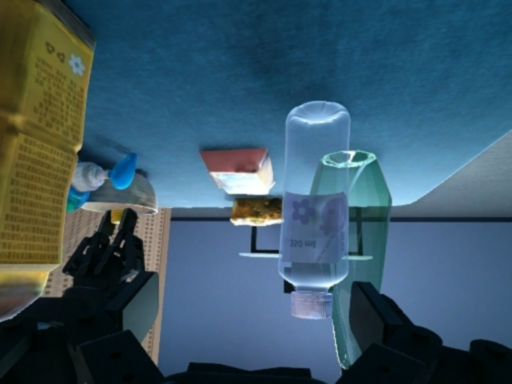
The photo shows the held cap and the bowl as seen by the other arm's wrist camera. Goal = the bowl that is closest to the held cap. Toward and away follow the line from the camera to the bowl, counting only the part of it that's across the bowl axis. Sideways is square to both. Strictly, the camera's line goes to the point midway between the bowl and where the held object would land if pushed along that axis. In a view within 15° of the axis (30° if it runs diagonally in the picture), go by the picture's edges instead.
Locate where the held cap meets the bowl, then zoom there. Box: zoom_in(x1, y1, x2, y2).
zoom_in(60, 140, 200, 280)
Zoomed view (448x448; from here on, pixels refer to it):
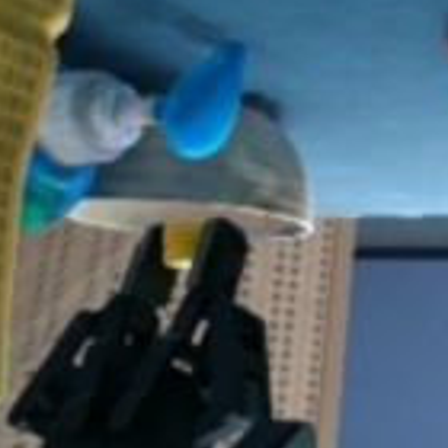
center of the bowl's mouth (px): (187, 221)
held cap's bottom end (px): (200, 227)
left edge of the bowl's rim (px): (56, 210)
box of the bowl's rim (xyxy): [57, 200, 307, 239]
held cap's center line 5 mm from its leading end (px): (199, 237)
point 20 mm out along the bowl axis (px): (182, 262)
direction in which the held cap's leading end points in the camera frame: [-0.04, -0.97, 0.24]
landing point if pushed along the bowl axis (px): (200, 224)
